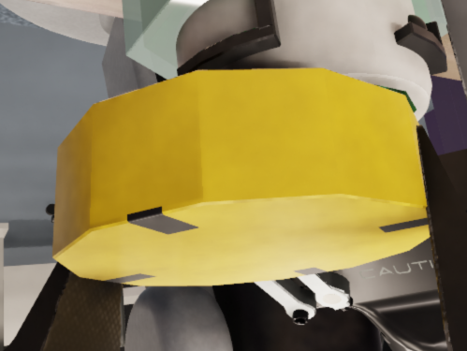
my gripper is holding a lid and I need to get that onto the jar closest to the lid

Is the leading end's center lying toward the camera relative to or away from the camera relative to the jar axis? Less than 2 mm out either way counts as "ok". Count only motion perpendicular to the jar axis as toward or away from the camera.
ok
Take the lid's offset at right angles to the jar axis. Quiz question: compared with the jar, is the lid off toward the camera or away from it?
Toward it
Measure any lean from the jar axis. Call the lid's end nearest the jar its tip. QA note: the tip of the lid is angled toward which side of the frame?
Right
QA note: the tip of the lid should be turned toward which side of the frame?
Left
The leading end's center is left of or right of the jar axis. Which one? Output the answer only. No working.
Left
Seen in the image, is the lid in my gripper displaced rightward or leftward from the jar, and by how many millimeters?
Leftward, 12.2 mm
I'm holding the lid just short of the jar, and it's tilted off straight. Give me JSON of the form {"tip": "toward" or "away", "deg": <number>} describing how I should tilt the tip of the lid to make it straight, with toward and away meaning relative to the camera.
{"tip": "toward", "deg": 4}
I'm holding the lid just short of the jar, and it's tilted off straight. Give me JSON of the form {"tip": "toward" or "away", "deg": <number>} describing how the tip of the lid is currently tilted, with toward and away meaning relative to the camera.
{"tip": "away", "deg": 4}
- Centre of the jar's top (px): (311, 130)
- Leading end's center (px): (248, 156)
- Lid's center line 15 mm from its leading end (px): (255, 237)
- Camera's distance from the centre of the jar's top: 10.0 cm
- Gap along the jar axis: 3.5 mm
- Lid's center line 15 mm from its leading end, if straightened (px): (259, 237)
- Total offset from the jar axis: 12.2 mm
